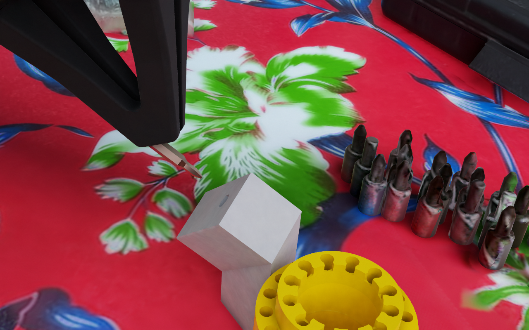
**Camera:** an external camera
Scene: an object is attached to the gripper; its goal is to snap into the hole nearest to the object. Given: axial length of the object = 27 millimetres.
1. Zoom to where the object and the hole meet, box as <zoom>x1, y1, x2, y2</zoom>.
<zoom>150, 110, 280, 240</zoom>
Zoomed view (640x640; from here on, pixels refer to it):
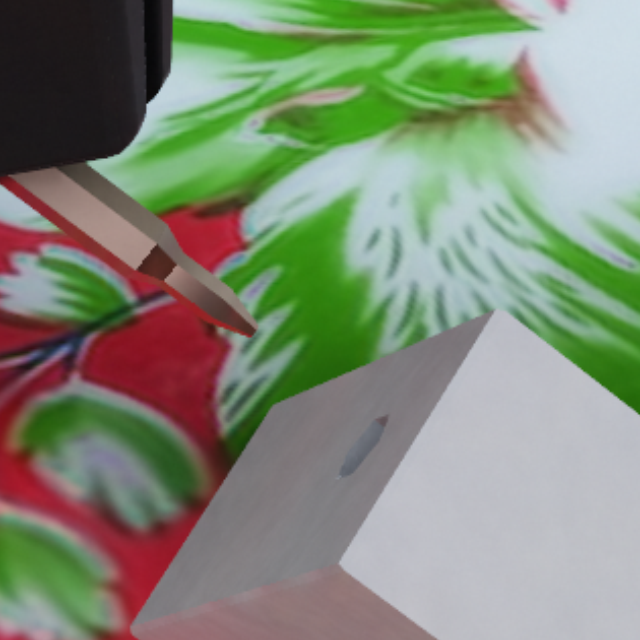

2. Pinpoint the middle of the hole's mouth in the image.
(363, 446)

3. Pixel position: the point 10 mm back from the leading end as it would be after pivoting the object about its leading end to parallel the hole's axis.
(134, 241)

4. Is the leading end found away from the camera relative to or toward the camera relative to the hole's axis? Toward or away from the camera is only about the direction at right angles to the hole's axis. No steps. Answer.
toward

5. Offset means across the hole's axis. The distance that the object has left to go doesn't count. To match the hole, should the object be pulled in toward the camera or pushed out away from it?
Pushed out

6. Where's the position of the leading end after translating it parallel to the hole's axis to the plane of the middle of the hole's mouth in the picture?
(390, 434)

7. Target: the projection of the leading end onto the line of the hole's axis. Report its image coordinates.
(229, 345)

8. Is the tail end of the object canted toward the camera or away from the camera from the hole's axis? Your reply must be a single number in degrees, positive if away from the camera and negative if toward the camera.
+1

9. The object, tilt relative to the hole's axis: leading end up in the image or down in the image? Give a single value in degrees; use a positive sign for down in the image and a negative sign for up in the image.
0

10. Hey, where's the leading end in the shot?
(254, 331)

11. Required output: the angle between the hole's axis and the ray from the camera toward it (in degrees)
76
